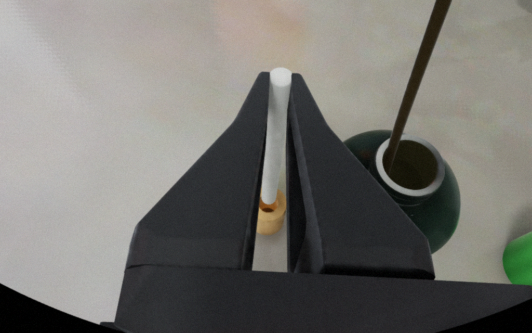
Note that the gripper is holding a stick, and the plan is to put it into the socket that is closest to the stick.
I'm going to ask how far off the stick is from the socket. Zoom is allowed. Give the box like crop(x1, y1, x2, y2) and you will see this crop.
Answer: crop(220, 140, 320, 240)
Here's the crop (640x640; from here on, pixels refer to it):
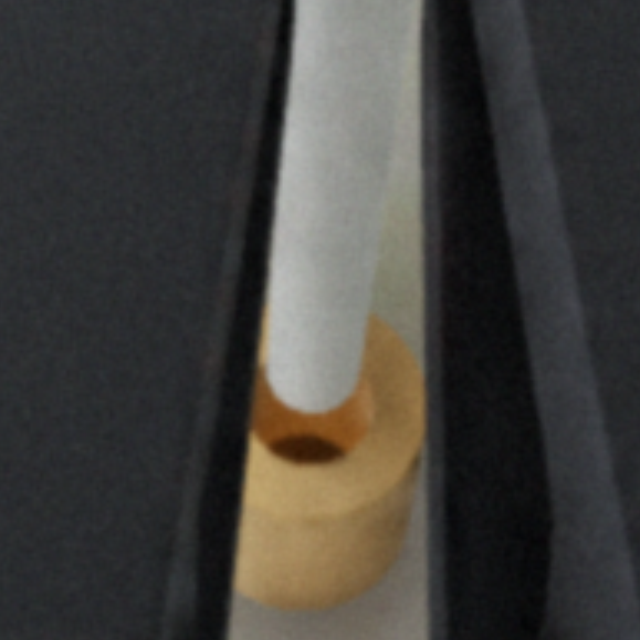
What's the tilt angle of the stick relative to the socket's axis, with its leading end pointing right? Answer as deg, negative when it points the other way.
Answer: -0.6
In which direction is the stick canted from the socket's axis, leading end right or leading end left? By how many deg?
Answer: 0.6° left
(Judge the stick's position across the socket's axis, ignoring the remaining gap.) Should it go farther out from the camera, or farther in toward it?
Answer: Farther in toward the camera, 1.8 mm.
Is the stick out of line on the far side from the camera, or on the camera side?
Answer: On the far side from the camera, 1.8 mm.
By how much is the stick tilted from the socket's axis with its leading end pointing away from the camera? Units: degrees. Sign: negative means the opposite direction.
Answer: 0.0
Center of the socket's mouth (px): (309, 404)
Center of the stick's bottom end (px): (312, 373)
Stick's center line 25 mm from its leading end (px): (324, 252)
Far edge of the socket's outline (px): (313, 344)
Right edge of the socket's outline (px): (373, 409)
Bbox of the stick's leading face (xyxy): [266, 330, 358, 416]
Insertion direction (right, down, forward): [-0.02, 0.44, 0.90]
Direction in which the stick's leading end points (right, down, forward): [-0.03, 0.44, 0.90]
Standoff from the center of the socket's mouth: 0.27 cm
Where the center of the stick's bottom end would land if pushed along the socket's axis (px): (311, 384)
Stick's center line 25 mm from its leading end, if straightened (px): (321, 252)
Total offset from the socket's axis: 0.18 cm
